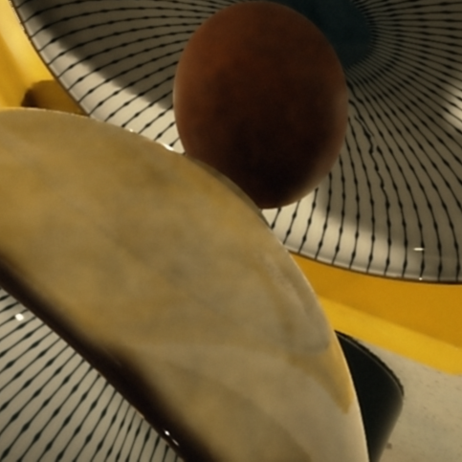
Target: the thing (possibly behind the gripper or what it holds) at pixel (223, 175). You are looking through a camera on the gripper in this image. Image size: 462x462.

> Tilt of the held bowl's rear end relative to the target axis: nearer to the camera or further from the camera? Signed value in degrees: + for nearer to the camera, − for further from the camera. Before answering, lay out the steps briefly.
If it were straight, the held bowl would be seen about 68° from end-on
It's seen about 51° from end-on
Its rear end leans 68 - 51 = 17° nearer to the camera, so its leading end points further from the camera
=> 17
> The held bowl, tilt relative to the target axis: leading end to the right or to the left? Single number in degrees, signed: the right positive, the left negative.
5
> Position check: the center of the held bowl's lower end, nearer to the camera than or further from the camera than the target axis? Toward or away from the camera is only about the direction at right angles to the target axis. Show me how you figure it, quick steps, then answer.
Leading end at (186, 233), target at (223, 175)
Gap along the axis ≈ 15.7 mm
Pushed straight on, it lands at (216, 179)
Its miss has a component of 6.9 px further from the camera
Scale that way ≈ 1.98 px/mm
Offset = 6.9 / 1.98 = 3.5 mm
=> further
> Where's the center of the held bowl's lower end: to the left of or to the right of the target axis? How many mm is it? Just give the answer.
left, 0.9 mm
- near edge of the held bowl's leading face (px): (224, 170)
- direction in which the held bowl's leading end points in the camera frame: [0.47, -0.49, 0.73]
